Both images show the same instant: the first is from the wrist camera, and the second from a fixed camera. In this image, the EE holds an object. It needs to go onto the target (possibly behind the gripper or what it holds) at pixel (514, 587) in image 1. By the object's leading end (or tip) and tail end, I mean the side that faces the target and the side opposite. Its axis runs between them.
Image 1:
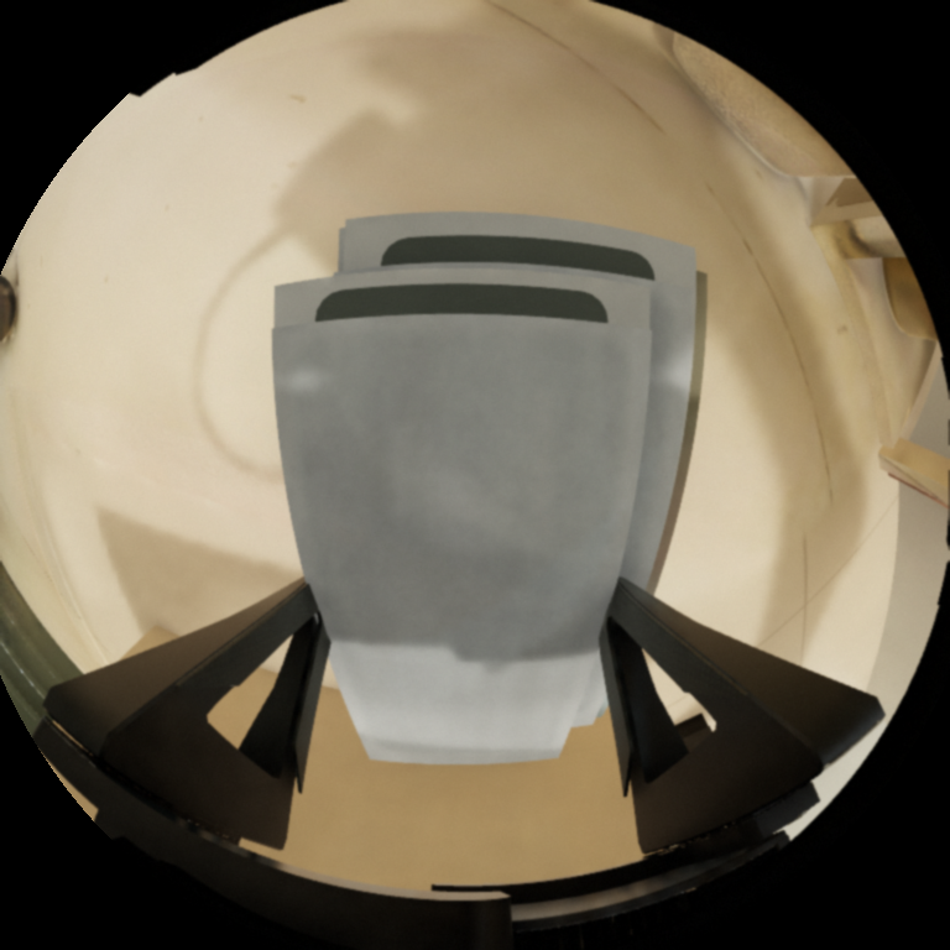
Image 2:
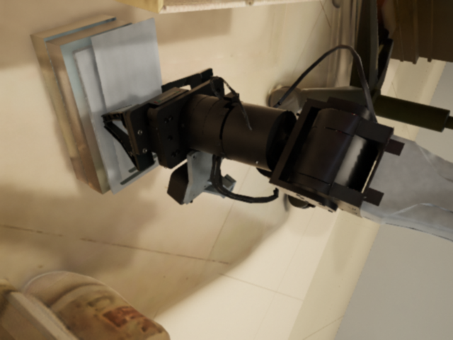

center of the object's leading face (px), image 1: [462, 627]
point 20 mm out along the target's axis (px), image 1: [523, 640]
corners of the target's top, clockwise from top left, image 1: [331, 243], [694, 263], [593, 726], [401, 734]
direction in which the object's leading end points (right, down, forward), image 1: [-0.03, -0.32, 0.95]
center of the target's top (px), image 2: [126, 115]
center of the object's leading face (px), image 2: [136, 103]
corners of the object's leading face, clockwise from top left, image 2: [90, 37], [153, 17], [169, 150], [122, 180]
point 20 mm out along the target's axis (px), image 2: [138, 119]
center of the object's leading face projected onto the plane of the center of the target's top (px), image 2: [134, 102]
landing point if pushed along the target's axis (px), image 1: [462, 615]
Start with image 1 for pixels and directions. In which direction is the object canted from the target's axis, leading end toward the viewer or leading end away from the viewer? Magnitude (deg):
2.0° away
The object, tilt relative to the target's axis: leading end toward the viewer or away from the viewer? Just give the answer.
away
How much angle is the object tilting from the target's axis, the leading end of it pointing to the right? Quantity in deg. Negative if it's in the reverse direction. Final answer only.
-0.8
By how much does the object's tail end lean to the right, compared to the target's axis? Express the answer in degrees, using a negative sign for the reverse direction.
0.8
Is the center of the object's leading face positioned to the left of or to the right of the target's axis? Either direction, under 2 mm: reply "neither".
left
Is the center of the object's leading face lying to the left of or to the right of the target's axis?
left
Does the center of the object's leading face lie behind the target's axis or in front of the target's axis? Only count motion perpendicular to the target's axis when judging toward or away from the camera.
behind
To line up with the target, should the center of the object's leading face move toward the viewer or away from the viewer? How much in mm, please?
9 mm toward
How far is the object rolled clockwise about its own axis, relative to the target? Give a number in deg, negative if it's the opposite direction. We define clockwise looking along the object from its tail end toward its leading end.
0.6
